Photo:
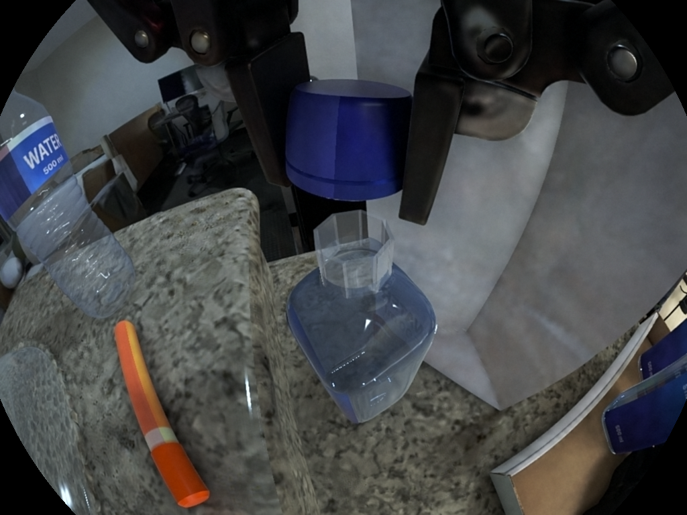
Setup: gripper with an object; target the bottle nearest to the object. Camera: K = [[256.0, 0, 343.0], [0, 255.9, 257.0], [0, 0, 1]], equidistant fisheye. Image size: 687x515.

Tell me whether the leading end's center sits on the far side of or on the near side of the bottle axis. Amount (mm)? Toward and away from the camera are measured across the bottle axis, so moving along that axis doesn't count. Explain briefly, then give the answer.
Leading end at (348, 169), bottle at (352, 233)
Gap along the axis ≈ 23.3 mm
Pushed straight on, it lands at (353, 236)
Its miss has a component of 2.4 px to the near side
Scale that way ≈ 2.11 px/mm
Offset = 2.4 / 2.11 = 1.1 mm
So: Near side, 1.1 mm
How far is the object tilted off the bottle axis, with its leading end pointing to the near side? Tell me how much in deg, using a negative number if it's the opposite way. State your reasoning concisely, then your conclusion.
If it were straight, the object would be seen about 63° from end-on
It's seen about 63° from end-on
Its rear end leans 63 - 63 = 0°
So: 0
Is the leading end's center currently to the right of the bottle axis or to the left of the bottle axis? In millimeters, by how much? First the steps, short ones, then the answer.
Leading end at (348, 169), bottle at (352, 233)
Gap along the axis ≈ 23.3 mm
Pushed straight on, it lands at (353, 236)
Its miss has a component of 1.0 px right
Scale that way ≈ 3.19 px/mm
Offset = 1.0 / 3.19 = 0.3 mm
So: Right, 0.3 mm
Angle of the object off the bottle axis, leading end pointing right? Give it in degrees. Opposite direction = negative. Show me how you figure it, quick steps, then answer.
Leading end at (348, 169)
20 mm back along its center line: (353, 92)
If it were straight, that would be at (342, 92)
The difference has a component of 10.7 px right
At about 4.55 px/mm, that's 10.7 / 4.55 = 2.4 mm
Its rear end leans asin(2.4 / 20) = 7° that way, so its leading end points left
So: -7
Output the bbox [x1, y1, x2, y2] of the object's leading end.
[286, 146, 409, 204]
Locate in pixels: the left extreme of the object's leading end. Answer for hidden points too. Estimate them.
(287, 169)
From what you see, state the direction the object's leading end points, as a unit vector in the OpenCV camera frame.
[-0.04, 0.68, 0.73]
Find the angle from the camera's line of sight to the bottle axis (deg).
49°
